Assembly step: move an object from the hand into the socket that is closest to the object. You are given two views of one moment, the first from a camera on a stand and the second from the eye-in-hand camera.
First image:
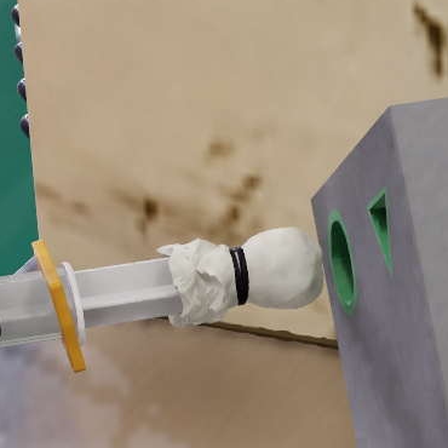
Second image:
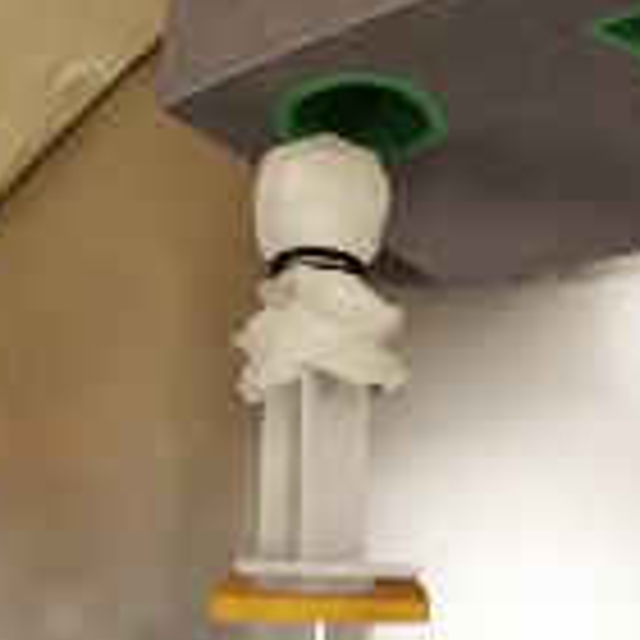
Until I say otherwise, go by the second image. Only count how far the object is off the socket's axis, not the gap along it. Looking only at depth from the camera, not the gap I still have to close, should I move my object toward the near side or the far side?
Toward the near side.
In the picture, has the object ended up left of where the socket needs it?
Yes
